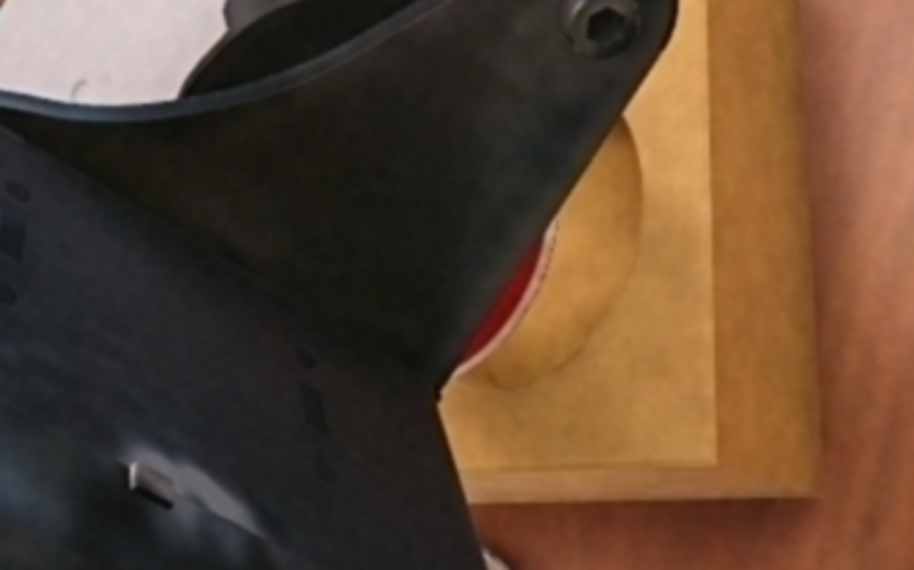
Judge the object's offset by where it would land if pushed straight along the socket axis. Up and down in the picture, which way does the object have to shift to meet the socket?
Up
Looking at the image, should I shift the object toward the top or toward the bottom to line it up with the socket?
Shift it toward the top of the image.
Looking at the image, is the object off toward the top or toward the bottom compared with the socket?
It's off toward the bottom of the image.
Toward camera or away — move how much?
9 mm away from the camera.
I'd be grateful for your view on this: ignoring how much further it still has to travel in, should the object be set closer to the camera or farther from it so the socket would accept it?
farther
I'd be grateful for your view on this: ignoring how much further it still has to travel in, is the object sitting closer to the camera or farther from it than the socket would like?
closer
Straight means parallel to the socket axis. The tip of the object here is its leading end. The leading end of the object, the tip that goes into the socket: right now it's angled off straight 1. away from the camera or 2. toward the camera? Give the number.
1
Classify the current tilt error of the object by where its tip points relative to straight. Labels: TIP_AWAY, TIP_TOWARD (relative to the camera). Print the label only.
TIP_AWAY
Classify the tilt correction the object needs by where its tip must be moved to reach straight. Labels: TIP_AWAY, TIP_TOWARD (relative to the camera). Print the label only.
TIP_TOWARD
